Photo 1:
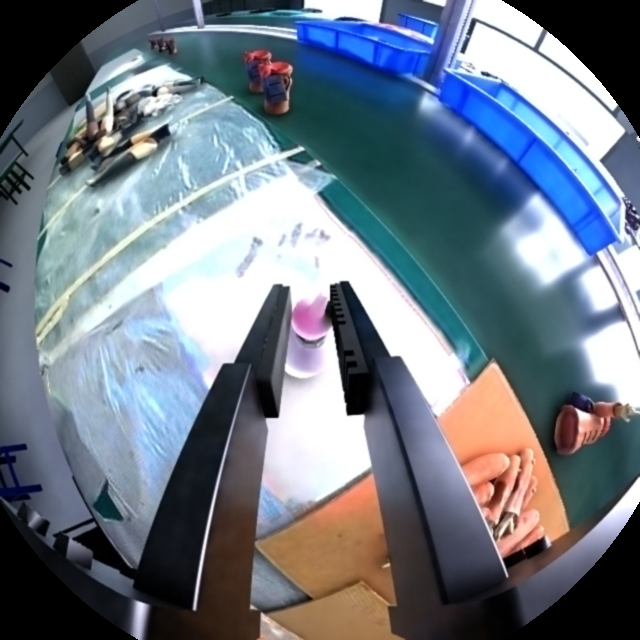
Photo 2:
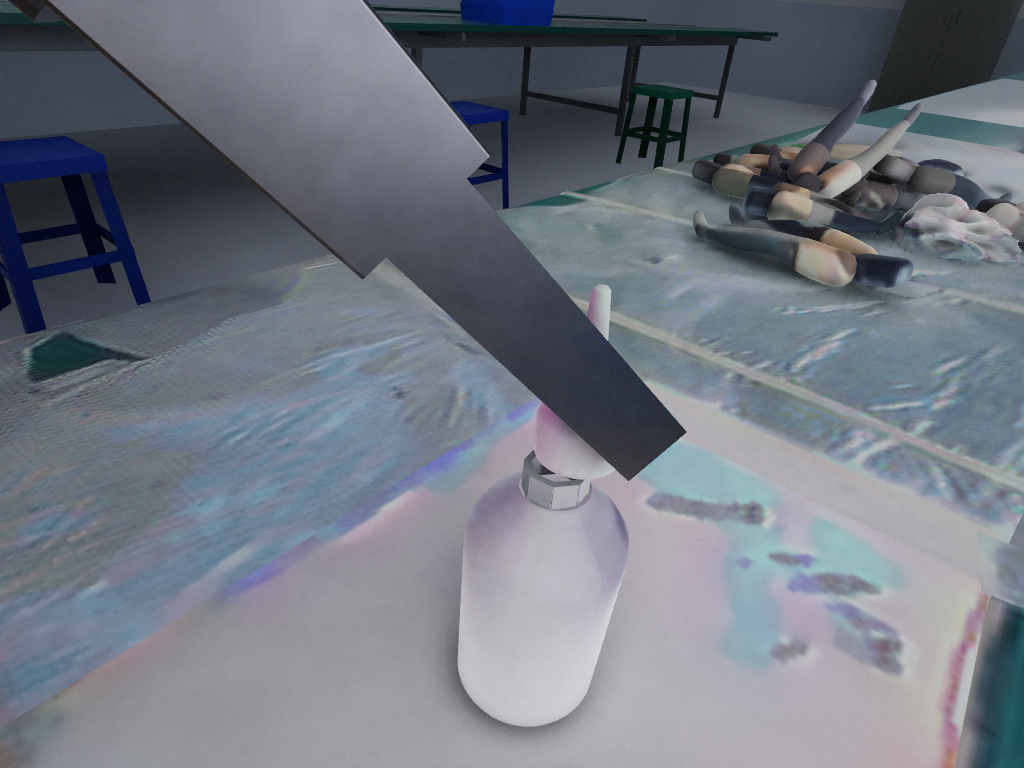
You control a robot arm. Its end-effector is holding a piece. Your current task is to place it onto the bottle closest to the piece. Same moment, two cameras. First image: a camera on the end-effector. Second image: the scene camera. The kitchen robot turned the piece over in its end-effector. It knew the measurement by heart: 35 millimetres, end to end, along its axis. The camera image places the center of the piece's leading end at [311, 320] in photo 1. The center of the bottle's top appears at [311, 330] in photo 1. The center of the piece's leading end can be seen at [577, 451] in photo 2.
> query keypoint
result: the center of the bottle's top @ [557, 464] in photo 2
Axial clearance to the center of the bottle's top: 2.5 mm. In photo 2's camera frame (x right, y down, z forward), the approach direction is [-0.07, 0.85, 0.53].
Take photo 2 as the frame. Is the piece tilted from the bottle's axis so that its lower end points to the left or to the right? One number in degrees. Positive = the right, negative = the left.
1
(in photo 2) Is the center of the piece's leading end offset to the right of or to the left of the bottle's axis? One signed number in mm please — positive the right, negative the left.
3
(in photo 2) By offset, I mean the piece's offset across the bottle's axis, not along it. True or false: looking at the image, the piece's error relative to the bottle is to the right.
True
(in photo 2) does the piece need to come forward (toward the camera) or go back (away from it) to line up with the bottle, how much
forward, 2 mm
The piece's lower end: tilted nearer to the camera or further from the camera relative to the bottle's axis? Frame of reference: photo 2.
further
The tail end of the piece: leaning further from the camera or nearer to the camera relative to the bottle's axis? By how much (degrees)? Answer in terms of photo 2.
6° nearer
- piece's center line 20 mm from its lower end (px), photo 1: [317, 306]
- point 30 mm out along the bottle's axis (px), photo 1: [312, 306]
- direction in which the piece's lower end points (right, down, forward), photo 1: [-0.14, 0.23, 0.96]
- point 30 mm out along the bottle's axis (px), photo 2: [578, 319]
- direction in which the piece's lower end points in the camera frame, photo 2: [-0.04, 0.79, 0.62]
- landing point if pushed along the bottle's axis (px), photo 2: [576, 462]
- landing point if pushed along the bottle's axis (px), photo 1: [311, 321]
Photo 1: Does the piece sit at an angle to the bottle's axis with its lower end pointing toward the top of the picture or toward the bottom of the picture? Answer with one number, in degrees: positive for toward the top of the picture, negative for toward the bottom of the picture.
3
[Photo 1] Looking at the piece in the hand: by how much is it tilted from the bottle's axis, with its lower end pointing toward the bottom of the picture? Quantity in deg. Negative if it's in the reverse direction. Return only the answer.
-3
